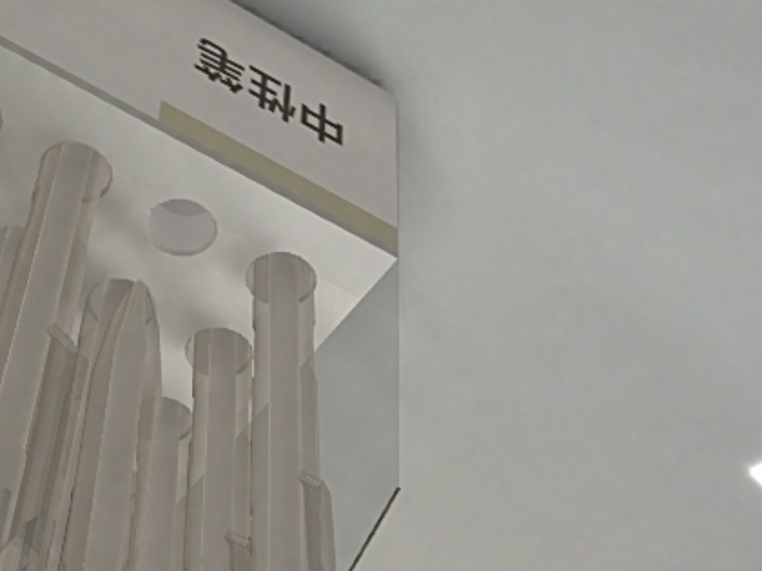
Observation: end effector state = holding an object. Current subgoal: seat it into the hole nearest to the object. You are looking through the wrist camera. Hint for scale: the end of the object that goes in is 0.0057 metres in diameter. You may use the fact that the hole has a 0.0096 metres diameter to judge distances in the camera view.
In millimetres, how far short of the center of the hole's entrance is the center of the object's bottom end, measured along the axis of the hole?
16.6 mm

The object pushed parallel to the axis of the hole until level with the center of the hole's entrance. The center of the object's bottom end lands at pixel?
[152, 205]

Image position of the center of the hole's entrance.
[180, 227]

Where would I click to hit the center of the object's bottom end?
[139, 279]

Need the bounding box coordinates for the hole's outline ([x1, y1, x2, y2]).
[147, 201, 213, 253]

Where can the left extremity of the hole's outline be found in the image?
[147, 222]

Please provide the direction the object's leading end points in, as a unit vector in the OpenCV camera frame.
[0.01, -0.67, 0.75]

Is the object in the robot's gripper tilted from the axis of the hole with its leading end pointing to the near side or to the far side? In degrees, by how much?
0 deg

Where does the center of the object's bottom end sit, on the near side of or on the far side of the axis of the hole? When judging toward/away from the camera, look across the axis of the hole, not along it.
near side

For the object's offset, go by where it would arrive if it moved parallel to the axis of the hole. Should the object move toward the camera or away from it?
away

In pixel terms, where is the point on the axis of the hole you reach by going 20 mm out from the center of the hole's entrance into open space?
[167, 319]

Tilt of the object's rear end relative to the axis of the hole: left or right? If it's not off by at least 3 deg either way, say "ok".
ok

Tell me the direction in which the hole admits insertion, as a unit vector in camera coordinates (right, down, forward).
[0.04, -0.67, 0.74]

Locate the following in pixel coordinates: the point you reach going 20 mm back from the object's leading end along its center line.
[126, 382]
